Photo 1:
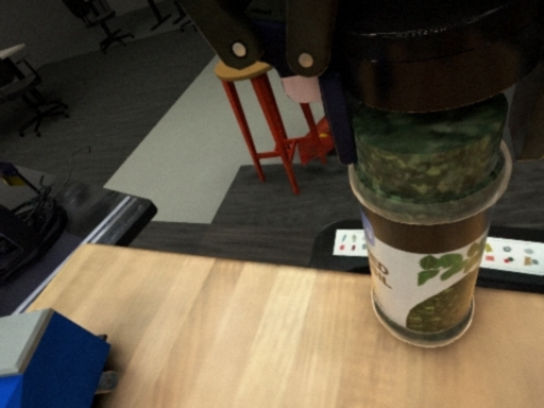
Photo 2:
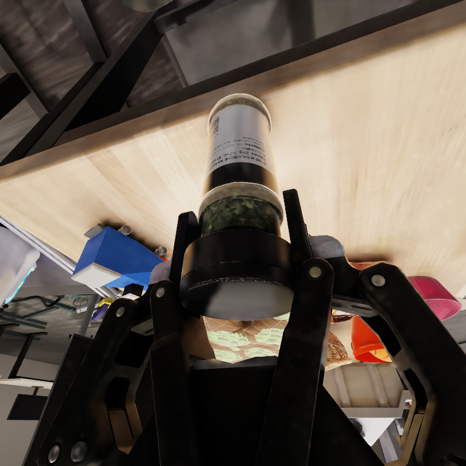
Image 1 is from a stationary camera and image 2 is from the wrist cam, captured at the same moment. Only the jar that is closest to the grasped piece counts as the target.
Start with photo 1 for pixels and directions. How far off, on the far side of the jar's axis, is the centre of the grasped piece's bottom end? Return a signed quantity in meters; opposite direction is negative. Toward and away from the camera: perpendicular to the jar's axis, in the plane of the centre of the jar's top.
+0.008

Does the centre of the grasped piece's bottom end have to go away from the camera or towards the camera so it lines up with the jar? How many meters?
0.008 m towards

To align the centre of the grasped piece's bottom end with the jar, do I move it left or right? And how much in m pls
0.002 m left

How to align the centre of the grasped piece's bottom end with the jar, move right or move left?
left

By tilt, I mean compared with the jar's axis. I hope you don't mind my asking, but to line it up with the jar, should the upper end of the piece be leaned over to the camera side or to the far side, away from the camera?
Far side
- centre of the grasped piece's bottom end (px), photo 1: (432, 60)
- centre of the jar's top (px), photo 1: (423, 109)
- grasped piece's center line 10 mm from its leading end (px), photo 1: (432, 24)
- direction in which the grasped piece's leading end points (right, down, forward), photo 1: [0.33, 0.65, 0.69]
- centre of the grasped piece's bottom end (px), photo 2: (240, 261)
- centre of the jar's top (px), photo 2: (241, 251)
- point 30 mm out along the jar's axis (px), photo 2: (241, 310)
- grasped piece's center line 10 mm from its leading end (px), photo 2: (240, 281)
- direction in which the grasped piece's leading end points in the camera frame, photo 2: [0.01, -0.82, 0.57]
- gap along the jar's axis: 0.011 m
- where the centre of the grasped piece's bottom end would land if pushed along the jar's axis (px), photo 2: (240, 241)
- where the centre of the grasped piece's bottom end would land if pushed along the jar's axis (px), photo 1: (431, 94)

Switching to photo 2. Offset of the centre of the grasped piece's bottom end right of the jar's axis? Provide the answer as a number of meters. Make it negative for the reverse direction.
0.000
